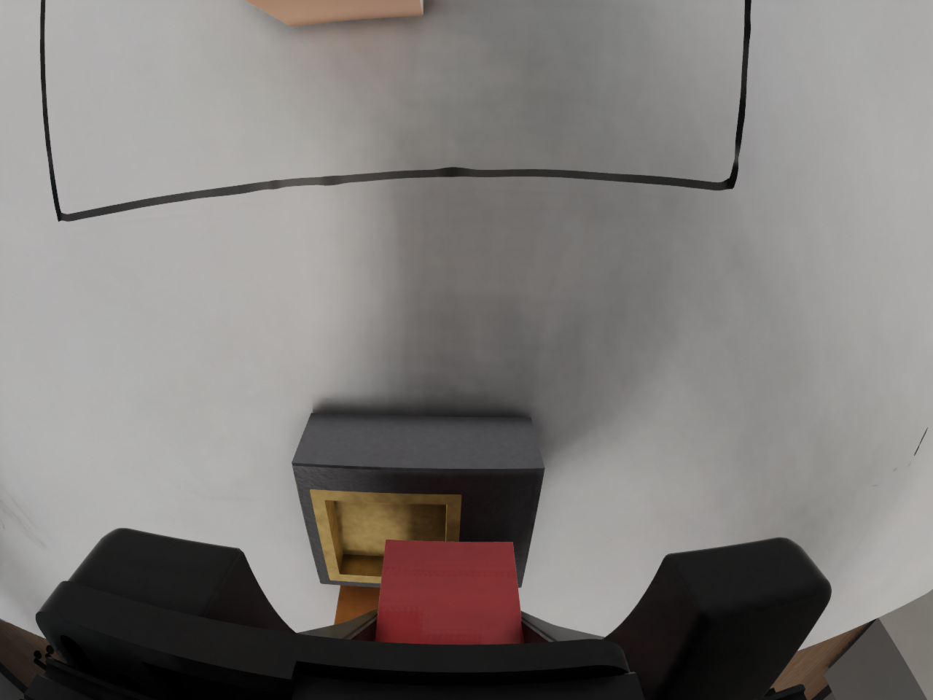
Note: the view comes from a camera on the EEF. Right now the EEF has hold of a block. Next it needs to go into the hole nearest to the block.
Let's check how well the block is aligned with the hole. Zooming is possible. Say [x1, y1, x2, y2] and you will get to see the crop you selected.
[220, 250, 670, 700]
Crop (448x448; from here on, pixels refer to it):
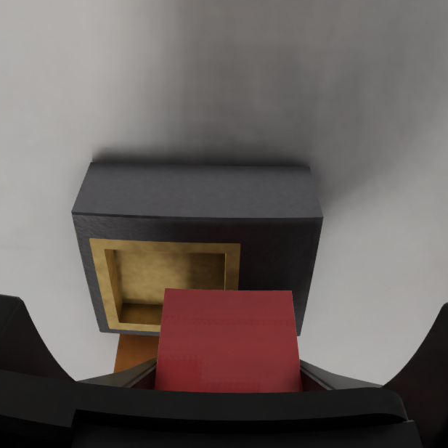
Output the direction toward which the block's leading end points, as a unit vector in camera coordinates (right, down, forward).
[-0.03, -0.50, 0.86]
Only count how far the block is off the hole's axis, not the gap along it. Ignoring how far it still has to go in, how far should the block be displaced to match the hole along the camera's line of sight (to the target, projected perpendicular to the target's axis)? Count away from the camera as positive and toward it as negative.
+1.9 mm
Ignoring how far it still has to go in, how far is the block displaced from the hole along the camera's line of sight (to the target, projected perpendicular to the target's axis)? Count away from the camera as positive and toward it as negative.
-1.9 mm
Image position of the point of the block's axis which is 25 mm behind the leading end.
(227, 387)
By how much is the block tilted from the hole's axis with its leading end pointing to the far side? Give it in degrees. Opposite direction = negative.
-4.0
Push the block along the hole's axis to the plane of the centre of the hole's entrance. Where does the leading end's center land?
(226, 291)
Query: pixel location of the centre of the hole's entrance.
(167, 291)
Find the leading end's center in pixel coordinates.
(227, 323)
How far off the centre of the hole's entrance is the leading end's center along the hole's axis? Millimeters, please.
15.2 mm
